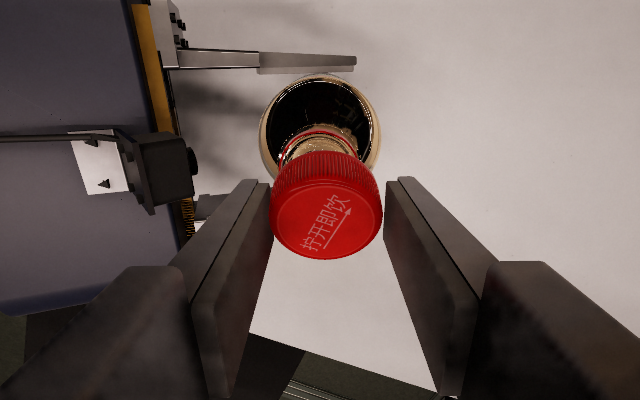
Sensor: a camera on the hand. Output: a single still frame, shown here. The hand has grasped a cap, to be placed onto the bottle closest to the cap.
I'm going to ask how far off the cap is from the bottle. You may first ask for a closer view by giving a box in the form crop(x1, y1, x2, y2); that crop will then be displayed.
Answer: crop(200, 70, 410, 280)
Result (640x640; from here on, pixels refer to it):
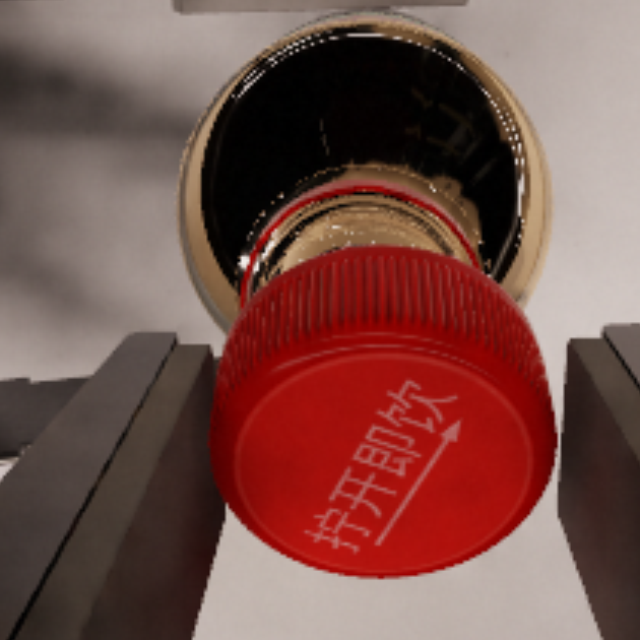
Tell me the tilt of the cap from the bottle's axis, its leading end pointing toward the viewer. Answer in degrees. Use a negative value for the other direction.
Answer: +16
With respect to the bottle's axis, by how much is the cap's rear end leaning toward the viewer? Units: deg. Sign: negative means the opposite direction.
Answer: -16
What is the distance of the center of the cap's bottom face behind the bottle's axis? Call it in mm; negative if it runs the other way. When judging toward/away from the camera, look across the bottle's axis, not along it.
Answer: -2.6
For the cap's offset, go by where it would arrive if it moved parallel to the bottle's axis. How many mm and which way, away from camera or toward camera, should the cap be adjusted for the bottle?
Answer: 2.6 mm away from the camera.
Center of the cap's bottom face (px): (380, 381)
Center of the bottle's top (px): (362, 340)
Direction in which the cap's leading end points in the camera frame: [-0.01, -0.62, 0.78]
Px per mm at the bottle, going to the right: 9.0
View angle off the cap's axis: 38 degrees
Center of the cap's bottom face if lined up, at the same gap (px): (360, 406)
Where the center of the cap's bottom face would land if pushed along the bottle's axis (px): (379, 318)
